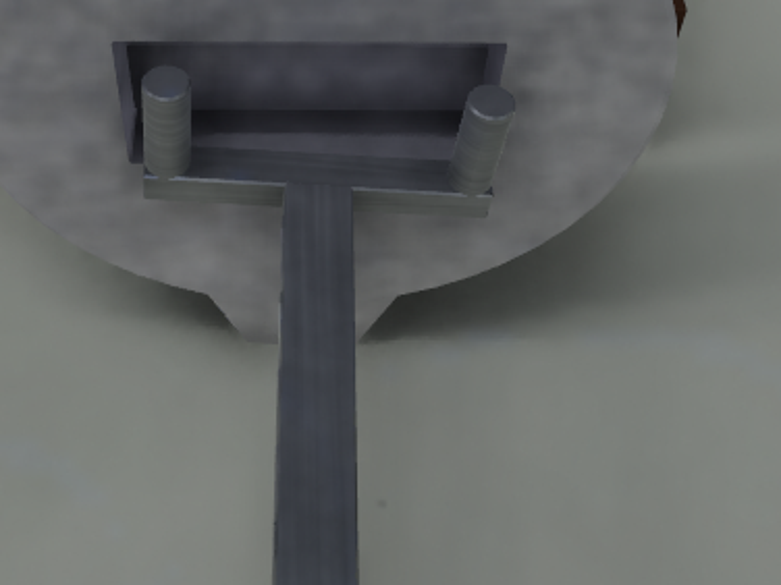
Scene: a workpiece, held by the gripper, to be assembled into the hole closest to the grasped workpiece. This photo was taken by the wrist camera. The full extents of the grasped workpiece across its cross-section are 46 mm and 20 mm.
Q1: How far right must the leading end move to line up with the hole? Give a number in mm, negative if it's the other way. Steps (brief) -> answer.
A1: Leading end at (322, 126), hole at (307, 106)
Gap along the axis ≈ 3.6 mm
Pushed straight in, it lands at (322, 106)
Its miss has a component of 14.8 px right
Scale that way ≈ 7.59 px/mm
Offset = 14.8 / 7.59 = 1.9 mm
Answer: -1.9
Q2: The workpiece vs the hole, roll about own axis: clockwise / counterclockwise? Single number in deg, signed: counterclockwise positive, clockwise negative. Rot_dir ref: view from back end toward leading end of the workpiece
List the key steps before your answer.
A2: Across its leading end, its midline runs from (145, 116) to (498, 137)
Matched to the hole, that would run from (146, 124) to (499, 129)
So it's rolled about 4° clockwise
Answer: -4
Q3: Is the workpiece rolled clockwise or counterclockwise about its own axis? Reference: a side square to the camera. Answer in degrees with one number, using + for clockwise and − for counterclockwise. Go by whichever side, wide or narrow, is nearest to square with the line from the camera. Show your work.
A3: Across its leading end, its midline runs from (145, 116) to (498, 137)
Square to the camera, that would run from (146, 126) to (500, 126)
So it's rolled about 5° clockwise
Answer: 5
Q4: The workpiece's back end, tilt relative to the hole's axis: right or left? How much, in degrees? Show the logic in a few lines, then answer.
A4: Leading end at (322, 126)
50 mm back along its center line: (321, 478)
If it were straight, that would be at (328, 477)
The difference has a component of 7.0 px left
At about 9.42 px/mm, that's 7.0 / 9.42 = 0.7 mm
Its back end leans asin(0.7 / 50) = 1° that way, so its leading end points right
Answer: 1 deg left
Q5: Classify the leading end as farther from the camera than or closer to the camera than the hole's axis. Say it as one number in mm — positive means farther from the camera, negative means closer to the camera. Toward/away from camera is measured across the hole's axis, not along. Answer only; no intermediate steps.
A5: 0.1
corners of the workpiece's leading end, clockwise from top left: (143, 62), (514, 84), (483, 185), (147, 165)
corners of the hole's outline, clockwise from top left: (110, 41), (507, 42), (483, 165), (128, 163)
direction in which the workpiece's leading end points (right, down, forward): [0.03, -0.80, 0.60]
